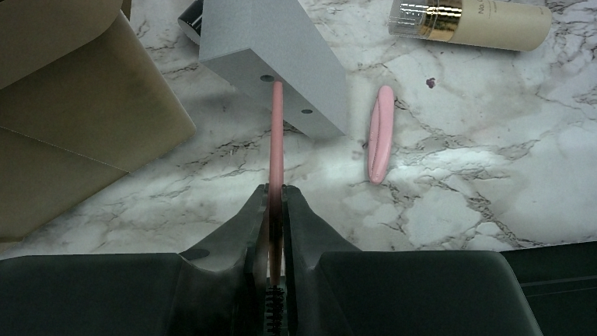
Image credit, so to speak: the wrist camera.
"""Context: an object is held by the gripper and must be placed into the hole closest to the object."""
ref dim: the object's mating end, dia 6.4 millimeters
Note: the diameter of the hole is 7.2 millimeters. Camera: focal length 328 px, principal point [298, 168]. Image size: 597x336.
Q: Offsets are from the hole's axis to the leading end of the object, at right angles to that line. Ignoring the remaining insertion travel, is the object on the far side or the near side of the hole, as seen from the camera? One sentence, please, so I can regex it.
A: It is on the far side.
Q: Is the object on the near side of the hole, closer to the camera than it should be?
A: No
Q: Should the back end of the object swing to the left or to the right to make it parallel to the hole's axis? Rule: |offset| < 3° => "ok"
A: ok
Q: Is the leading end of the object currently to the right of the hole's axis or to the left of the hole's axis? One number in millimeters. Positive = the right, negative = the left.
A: 5
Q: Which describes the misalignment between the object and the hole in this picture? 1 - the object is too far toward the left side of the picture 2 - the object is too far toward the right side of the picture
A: 2
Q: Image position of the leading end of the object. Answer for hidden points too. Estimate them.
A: [277, 82]
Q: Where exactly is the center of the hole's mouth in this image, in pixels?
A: [267, 78]
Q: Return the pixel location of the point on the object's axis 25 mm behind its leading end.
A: [277, 130]
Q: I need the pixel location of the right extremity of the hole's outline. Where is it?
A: [274, 78]
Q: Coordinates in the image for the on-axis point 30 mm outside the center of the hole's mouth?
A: [265, 137]
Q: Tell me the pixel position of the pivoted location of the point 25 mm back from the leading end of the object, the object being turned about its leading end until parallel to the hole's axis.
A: [276, 130]
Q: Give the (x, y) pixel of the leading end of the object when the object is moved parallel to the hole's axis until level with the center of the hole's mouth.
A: [277, 80]
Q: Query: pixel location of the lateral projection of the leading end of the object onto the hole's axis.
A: [267, 80]
